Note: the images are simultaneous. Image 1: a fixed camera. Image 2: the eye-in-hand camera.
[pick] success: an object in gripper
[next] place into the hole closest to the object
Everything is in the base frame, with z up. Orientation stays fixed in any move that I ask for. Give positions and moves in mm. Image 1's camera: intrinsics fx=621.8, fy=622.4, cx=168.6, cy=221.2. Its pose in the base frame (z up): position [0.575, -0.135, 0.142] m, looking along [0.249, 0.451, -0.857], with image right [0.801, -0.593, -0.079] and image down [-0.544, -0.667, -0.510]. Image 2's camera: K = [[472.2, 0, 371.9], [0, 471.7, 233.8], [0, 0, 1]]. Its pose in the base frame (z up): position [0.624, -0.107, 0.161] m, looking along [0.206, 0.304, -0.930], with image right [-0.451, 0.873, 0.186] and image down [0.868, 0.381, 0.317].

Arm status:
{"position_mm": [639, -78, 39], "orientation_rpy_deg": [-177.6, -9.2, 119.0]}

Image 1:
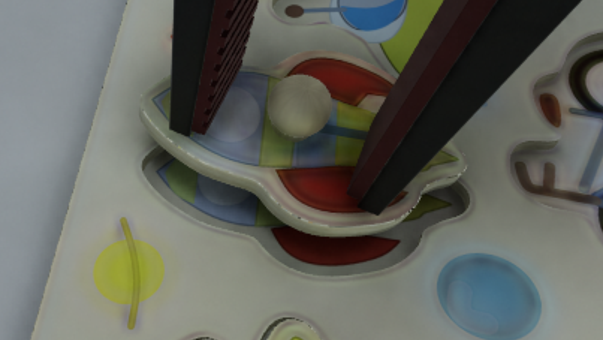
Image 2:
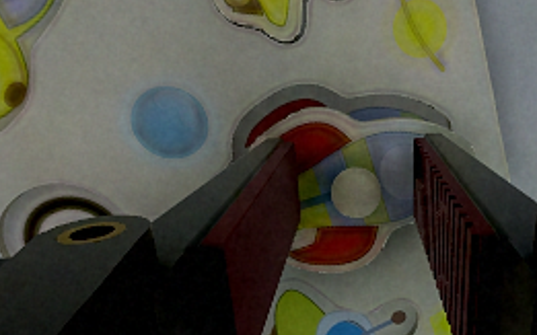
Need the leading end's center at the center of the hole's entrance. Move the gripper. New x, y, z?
[636, -83, 33]
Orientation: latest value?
[-177.6, -9.2, 119.0]
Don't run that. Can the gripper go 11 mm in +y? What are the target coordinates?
[639, -67, 39]
